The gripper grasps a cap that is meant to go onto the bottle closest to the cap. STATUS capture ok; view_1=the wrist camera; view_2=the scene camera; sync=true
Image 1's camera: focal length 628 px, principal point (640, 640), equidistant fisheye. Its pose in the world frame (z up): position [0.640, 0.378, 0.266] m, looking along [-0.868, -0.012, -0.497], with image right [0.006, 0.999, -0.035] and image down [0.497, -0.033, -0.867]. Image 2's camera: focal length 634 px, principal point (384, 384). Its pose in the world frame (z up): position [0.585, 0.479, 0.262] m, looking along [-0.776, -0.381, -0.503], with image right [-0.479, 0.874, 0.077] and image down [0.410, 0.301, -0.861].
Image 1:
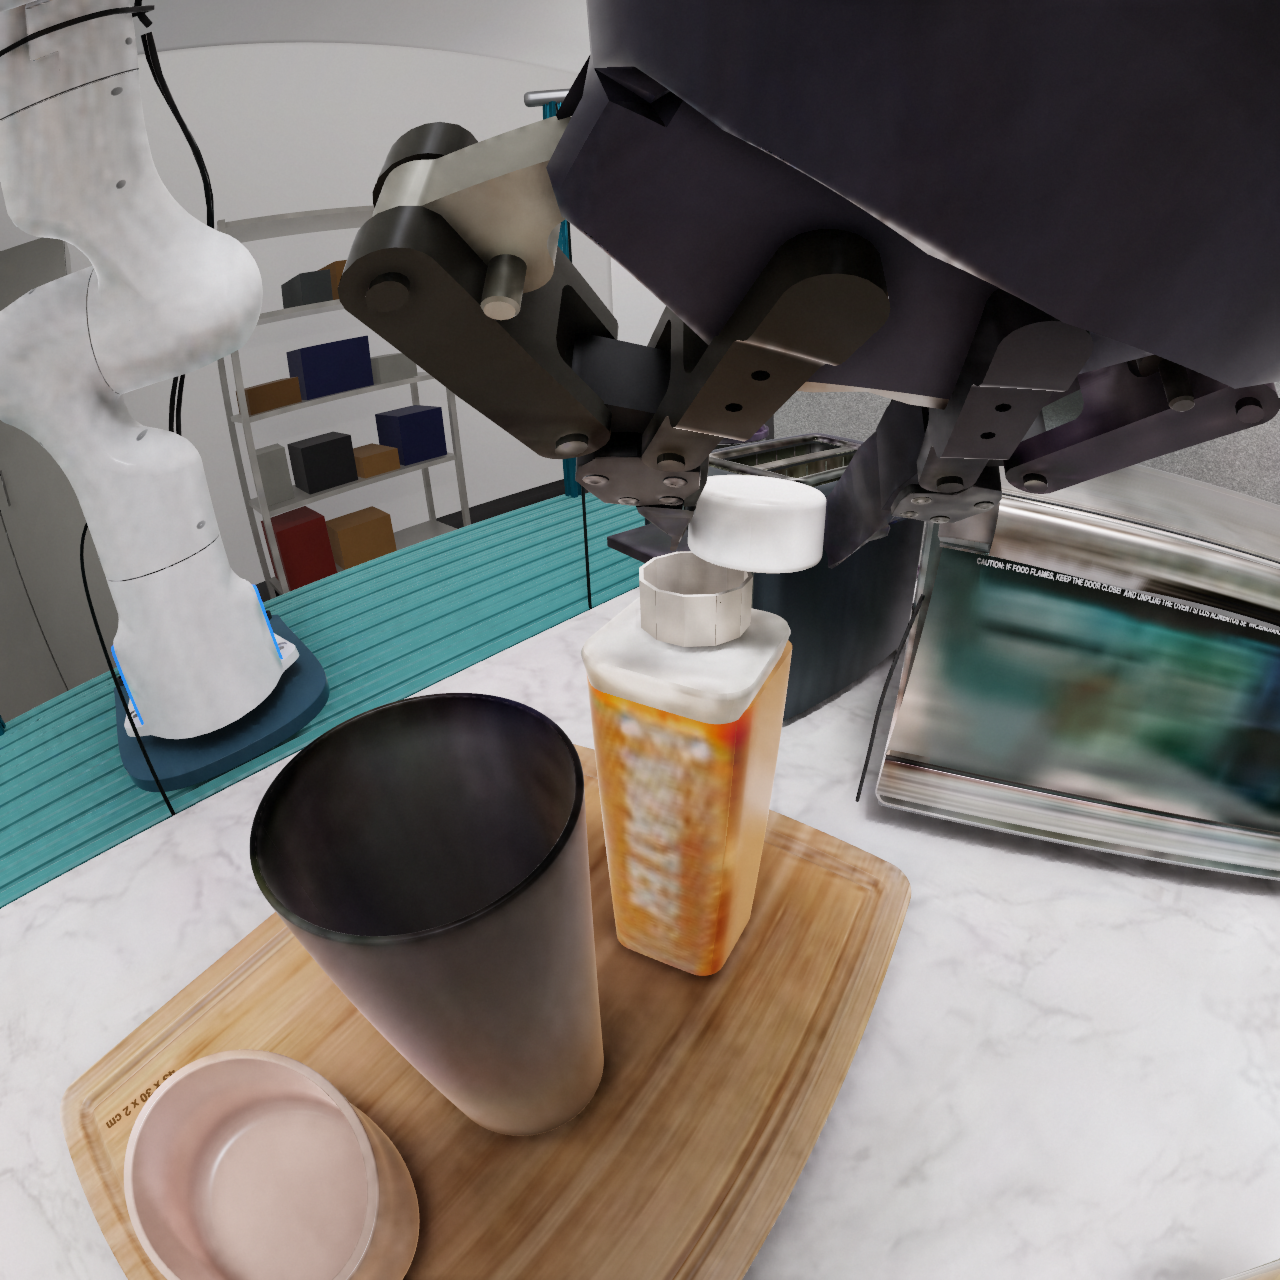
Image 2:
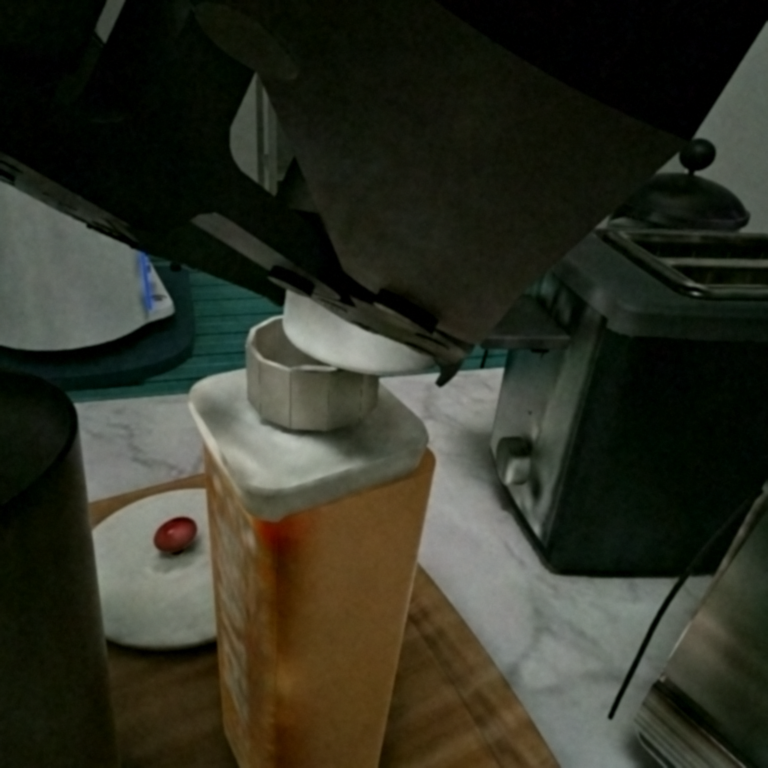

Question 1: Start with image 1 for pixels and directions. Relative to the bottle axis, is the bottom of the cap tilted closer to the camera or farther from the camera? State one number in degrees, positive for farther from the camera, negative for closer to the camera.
-4
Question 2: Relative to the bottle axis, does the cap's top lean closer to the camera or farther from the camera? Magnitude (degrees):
Farther, 4 degrees
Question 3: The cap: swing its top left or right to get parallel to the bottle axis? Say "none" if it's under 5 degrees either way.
none
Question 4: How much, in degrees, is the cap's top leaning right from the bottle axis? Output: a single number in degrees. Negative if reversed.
3
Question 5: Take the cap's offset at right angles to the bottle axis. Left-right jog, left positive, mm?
18.7 mm
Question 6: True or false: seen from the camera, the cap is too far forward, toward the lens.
True
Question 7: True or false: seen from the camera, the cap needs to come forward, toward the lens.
False
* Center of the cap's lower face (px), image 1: (754, 551)
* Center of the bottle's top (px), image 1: (695, 572)
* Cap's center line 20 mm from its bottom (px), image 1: (760, 489)
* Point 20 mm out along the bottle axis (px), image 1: (695, 512)
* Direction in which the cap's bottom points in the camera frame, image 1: [-0.03, 0.90, 0.44]
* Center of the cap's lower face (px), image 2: (368, 336)
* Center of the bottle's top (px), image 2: (315, 340)
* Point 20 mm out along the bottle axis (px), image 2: (316, 270)
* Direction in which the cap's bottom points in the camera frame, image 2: [-0.16, 0.87, 0.47]
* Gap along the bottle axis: 8.2 mm
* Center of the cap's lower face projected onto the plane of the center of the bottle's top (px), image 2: (366, 365)
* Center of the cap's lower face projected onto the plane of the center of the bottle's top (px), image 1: (753, 575)
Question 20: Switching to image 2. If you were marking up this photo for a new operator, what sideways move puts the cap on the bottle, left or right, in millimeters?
Left, 13.7 mm
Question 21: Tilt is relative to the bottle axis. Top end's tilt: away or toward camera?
away
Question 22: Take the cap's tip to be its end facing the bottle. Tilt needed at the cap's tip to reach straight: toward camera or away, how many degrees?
Away, 2°
